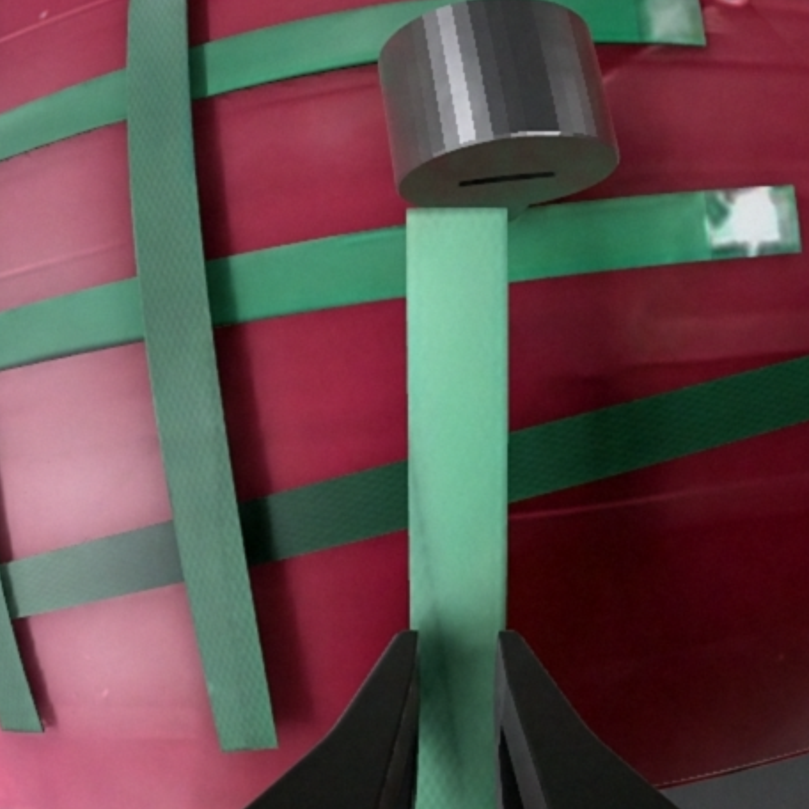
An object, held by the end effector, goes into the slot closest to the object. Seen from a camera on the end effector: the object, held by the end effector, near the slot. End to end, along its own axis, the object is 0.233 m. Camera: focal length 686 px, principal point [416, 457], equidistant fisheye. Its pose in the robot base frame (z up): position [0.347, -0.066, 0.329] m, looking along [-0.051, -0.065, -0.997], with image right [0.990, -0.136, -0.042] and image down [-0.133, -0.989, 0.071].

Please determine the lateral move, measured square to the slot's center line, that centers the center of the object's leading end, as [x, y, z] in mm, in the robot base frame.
[11.1, 0.0, -14.4]
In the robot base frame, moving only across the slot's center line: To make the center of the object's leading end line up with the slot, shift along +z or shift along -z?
-z
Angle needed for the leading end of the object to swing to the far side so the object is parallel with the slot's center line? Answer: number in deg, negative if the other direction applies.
-1
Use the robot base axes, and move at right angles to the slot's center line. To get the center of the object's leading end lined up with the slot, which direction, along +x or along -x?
+x
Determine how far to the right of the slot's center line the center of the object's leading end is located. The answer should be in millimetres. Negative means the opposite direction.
-9.6
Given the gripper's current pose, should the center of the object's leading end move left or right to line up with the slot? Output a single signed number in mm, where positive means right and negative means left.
9.6
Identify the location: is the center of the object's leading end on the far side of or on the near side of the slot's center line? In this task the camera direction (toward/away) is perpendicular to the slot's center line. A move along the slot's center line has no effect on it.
near side
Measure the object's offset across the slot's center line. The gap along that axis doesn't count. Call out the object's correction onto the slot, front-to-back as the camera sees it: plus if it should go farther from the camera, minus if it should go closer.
+15.5 mm
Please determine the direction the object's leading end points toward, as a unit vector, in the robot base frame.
[0.13, 0.99, -0.01]
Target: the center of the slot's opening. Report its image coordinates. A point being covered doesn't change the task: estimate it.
[508, 178]
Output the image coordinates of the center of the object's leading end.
[456, 208]
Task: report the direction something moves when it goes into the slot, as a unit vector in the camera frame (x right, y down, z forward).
[-0.14, -0.99, -0.06]
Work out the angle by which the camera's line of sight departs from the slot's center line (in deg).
72
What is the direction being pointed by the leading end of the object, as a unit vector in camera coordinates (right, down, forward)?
[-0.01, -1.00, -0.06]
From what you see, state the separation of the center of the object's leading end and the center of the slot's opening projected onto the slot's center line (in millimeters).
8.9
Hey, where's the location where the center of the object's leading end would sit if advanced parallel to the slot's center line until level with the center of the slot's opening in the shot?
[448, 157]
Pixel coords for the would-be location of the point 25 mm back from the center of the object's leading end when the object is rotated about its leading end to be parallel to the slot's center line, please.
[479, 362]
